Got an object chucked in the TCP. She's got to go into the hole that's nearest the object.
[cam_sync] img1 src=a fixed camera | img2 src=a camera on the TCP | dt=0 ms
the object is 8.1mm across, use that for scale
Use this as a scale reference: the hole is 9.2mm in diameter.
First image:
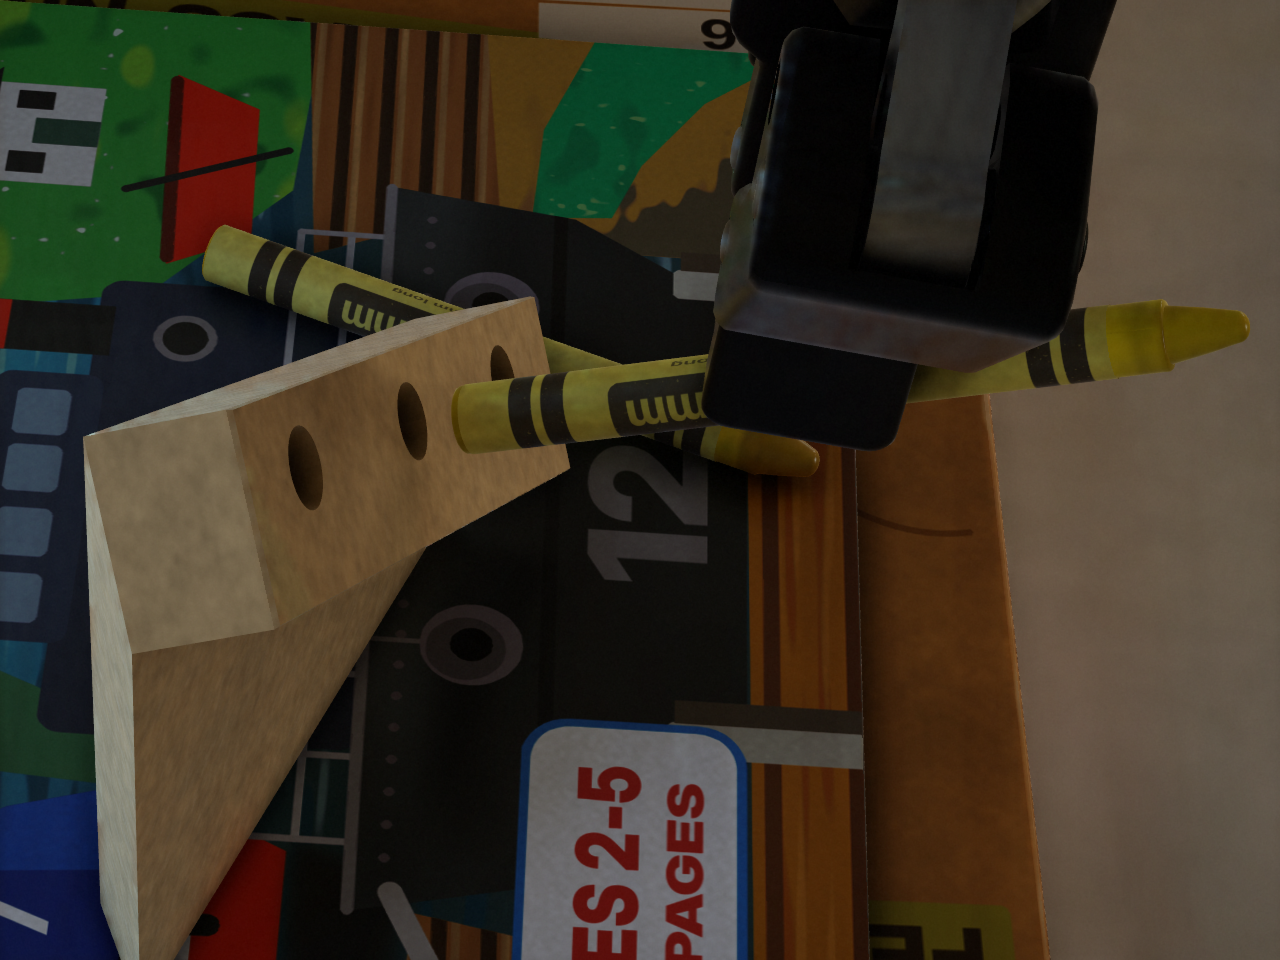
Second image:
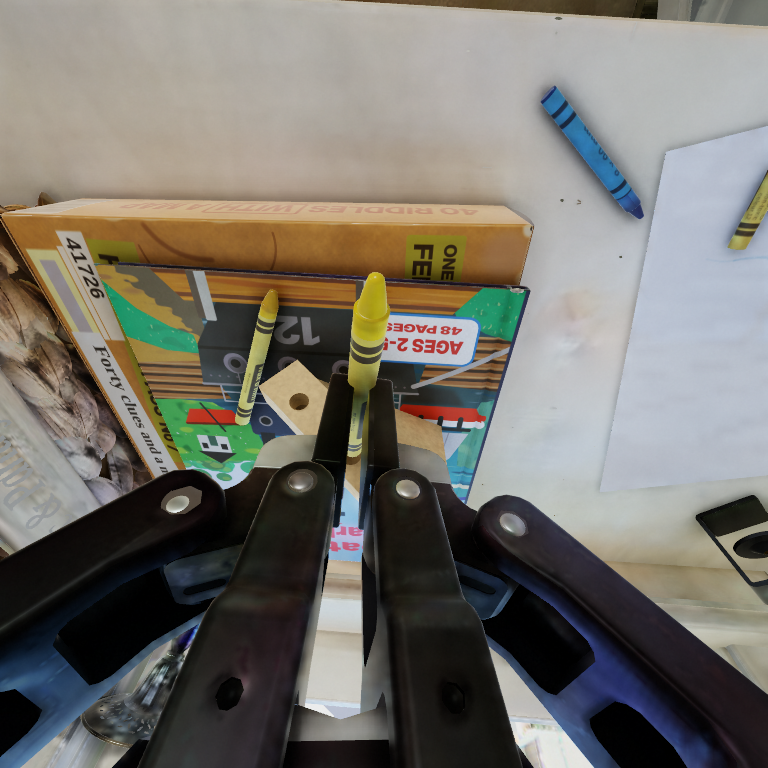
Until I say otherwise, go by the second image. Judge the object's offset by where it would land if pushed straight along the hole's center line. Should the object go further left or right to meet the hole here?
left
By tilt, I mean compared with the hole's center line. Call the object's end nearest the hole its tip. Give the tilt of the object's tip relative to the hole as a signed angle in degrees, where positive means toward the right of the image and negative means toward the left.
-4°
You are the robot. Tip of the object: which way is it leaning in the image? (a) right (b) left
b
